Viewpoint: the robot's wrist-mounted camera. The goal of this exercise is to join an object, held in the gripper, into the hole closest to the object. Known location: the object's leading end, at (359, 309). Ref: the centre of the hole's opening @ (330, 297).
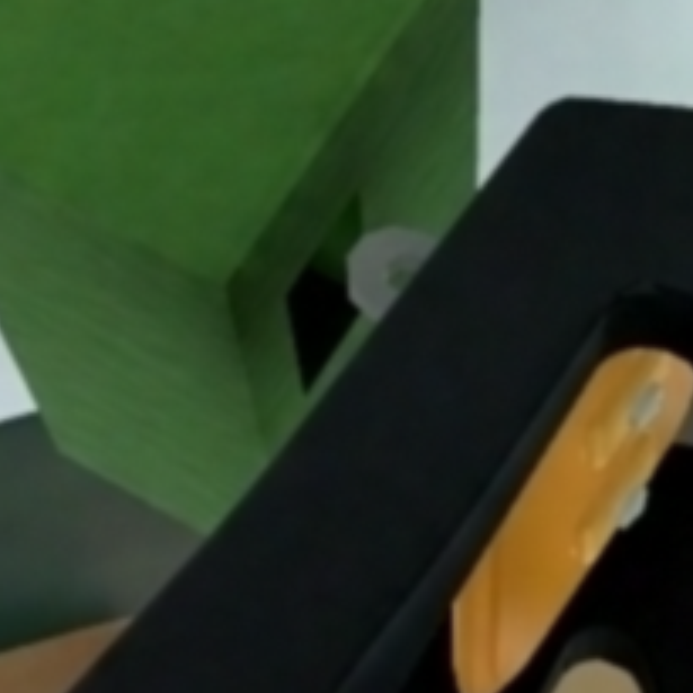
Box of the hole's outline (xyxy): [285, 187, 369, 398]
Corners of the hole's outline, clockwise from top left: (358, 187), (369, 299), (304, 398), (285, 295)
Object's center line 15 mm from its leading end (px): (562, 416)
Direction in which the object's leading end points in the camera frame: [-0.84, -0.45, 0.30]
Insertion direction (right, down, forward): [-0.86, -0.47, 0.22]
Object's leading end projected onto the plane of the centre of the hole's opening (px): (295, 275)
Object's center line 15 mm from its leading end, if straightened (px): (565, 420)
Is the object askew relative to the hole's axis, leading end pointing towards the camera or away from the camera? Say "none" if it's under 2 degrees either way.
Away
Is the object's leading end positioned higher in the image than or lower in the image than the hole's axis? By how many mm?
0.2 mm higher
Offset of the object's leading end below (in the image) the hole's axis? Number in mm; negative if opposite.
-0.2
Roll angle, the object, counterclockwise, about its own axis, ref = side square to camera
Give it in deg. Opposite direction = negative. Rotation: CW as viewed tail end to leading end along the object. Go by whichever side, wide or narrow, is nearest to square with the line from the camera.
-28
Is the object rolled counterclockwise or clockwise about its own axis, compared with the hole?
Clockwise
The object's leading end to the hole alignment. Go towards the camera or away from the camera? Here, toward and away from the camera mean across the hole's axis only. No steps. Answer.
Away
